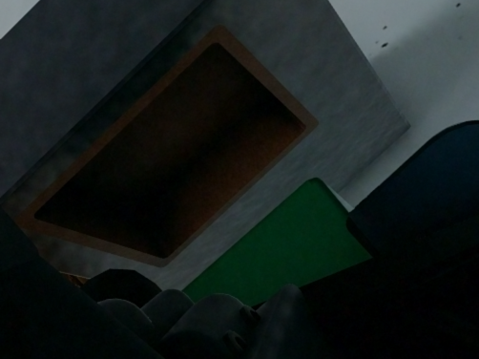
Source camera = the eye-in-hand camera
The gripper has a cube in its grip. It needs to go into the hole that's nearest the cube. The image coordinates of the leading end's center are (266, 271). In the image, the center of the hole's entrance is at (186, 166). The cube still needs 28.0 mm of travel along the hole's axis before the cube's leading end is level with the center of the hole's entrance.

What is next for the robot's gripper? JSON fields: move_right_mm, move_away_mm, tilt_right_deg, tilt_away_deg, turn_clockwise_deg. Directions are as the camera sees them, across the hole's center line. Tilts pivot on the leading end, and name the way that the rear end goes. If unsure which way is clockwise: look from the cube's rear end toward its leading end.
{"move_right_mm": -0.3, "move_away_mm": -12.3, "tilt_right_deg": 0, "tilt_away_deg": -1, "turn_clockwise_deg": -2}

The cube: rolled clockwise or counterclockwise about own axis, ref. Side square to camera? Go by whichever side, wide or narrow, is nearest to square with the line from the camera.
Counterclockwise
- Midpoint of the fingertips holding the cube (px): (333, 357)
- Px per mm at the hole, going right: 4.3
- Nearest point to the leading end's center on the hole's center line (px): (253, 255)
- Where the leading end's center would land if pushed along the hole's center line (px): (203, 187)
